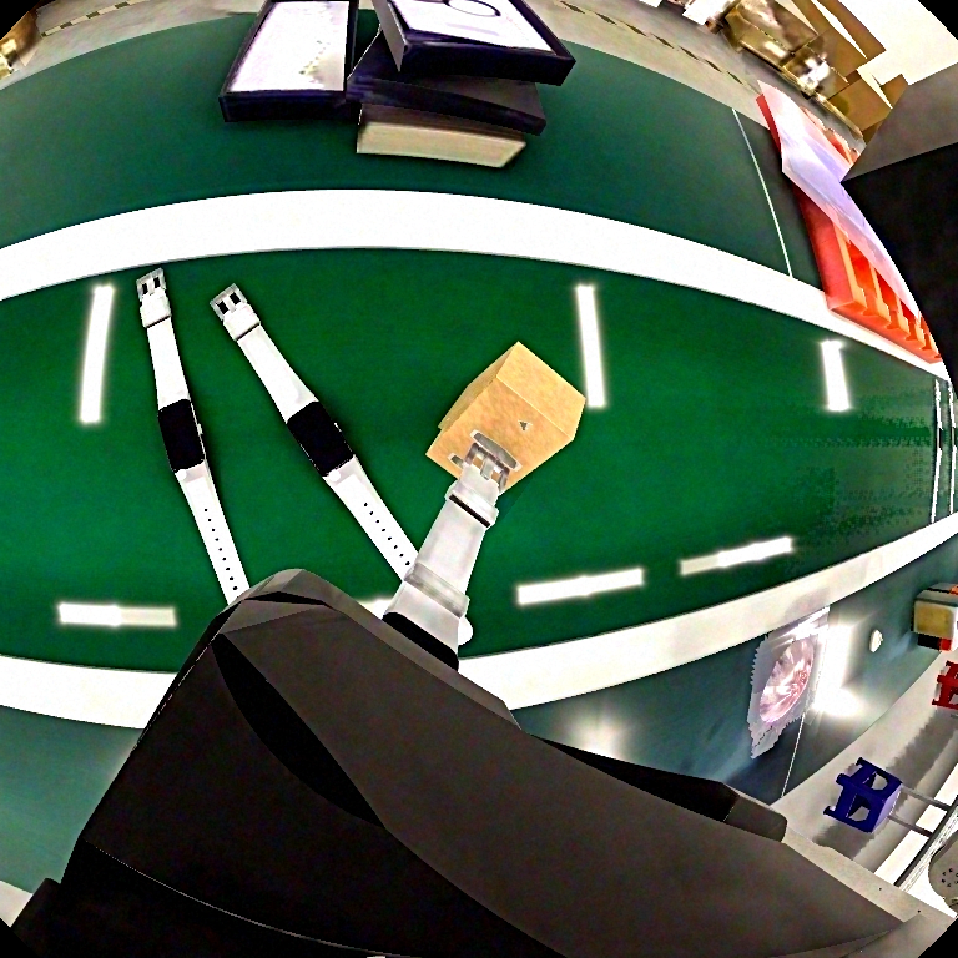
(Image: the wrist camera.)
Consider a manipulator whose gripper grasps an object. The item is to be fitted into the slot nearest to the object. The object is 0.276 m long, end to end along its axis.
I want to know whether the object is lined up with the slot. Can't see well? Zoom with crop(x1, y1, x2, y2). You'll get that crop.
crop(380, 390, 590, 600)
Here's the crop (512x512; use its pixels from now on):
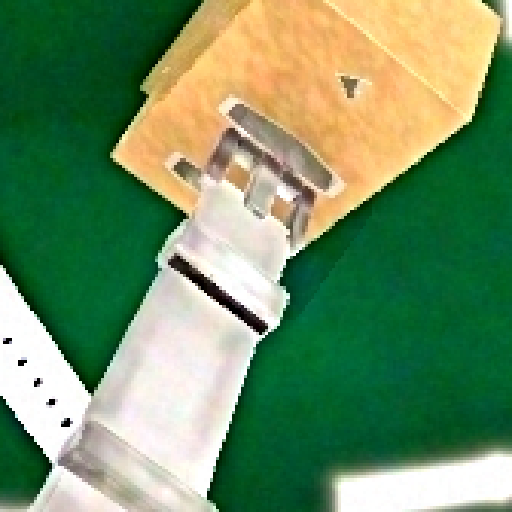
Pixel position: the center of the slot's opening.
[284, 146]
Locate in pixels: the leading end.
[272, 161]
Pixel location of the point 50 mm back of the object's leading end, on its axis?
[193, 331]
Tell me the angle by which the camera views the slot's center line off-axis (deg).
45 degrees
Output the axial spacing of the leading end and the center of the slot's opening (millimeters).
5.3 mm
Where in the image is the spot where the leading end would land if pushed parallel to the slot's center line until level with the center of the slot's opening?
[282, 142]
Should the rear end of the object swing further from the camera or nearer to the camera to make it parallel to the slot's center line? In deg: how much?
Further, 14 degrees
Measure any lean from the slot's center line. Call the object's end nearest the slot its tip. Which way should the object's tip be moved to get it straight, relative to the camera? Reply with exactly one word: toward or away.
toward
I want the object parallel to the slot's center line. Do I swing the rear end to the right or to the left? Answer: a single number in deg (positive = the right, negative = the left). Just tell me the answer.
-1
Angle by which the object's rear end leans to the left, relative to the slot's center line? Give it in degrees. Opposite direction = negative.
-1
